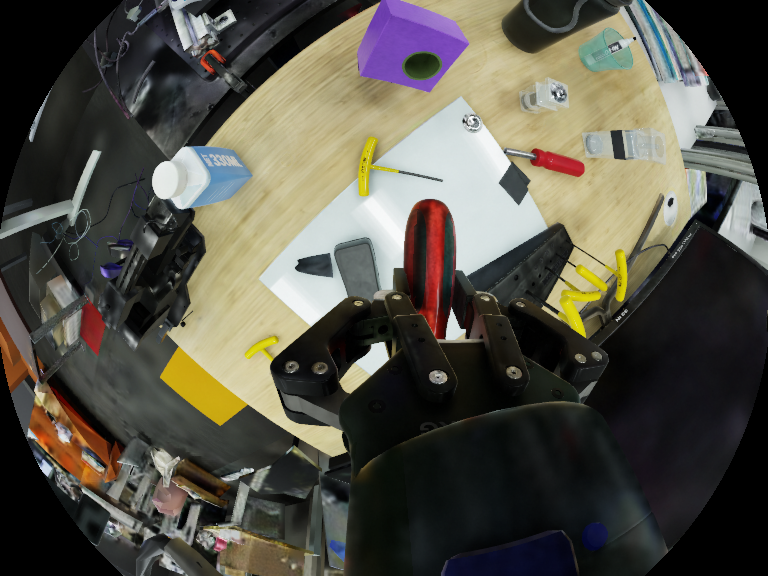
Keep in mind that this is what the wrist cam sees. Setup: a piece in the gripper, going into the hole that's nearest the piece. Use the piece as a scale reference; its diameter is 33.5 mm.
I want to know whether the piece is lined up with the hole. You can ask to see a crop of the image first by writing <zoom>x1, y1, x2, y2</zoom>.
<zoom>200, 10, 630, 440</zoom>
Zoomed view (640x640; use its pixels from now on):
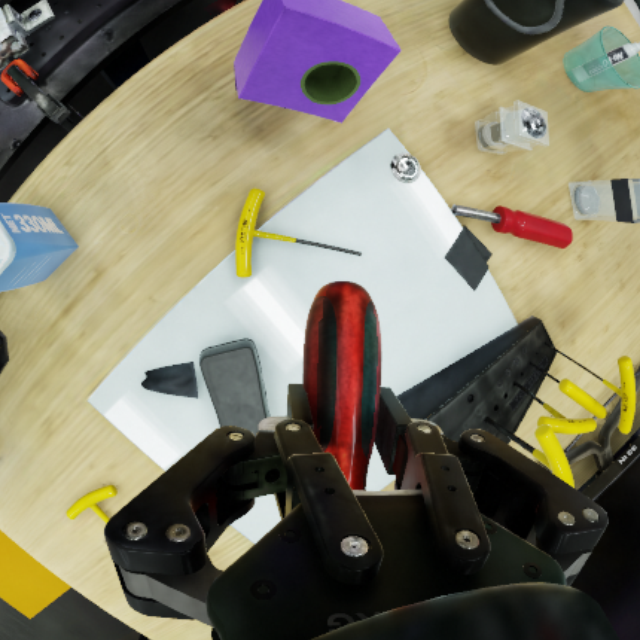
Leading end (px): [343, 285]
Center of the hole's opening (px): [330, 83]
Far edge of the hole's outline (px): [335, 101]
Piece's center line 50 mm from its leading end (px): [341, 395]
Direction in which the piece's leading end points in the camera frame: [0.05, -0.99, 0.09]
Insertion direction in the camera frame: [-0.12, -0.99, 0.11]
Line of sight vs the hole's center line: 39 degrees
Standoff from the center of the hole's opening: 16.58 cm
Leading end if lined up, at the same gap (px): [390, 294]
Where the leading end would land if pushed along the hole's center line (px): [292, 68]
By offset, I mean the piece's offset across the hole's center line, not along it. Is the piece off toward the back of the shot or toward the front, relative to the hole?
Toward the front
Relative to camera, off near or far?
Near
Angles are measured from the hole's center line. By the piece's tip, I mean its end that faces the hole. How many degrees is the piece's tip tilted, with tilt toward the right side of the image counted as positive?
9°
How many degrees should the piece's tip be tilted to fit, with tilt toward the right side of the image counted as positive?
-9°
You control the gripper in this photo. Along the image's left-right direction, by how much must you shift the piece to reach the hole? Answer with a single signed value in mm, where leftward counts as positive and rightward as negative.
-21.4 mm
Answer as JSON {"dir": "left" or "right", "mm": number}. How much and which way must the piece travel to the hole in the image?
{"dir": "right", "mm": 21.4}
